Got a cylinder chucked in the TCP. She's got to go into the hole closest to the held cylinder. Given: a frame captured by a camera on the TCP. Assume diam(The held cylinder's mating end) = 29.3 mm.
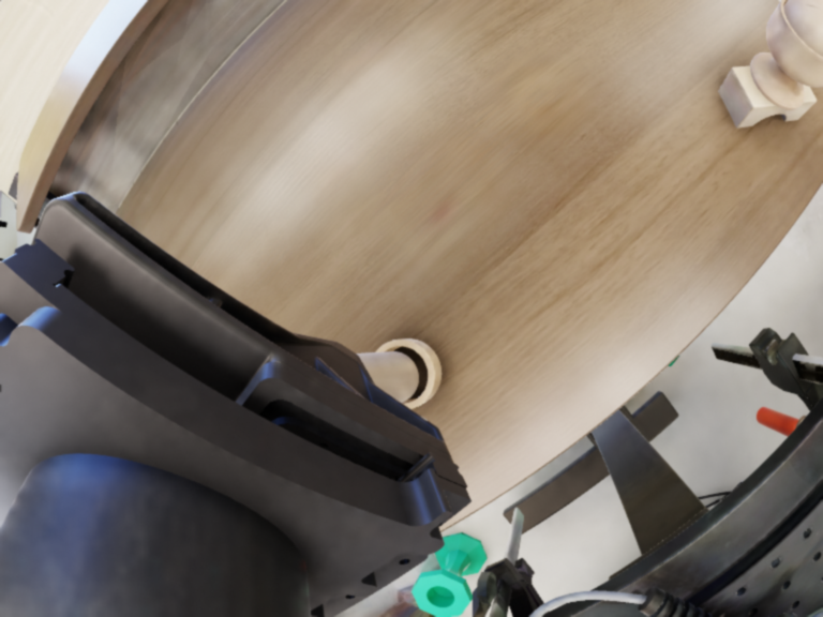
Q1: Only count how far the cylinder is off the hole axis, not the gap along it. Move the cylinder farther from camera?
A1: No
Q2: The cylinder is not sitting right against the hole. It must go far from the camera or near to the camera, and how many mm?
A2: Near to the camera, by 3.5 mm.
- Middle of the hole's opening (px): [400, 375]
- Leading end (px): [394, 377]
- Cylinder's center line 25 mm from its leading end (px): [376, 381]
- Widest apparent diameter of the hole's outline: 57 px
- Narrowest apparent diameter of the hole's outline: 53 px
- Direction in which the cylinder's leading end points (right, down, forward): [0.33, 0.08, 0.94]
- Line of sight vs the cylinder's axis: 22°
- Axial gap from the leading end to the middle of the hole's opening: 0.5 mm
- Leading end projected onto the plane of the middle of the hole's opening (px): [395, 377]
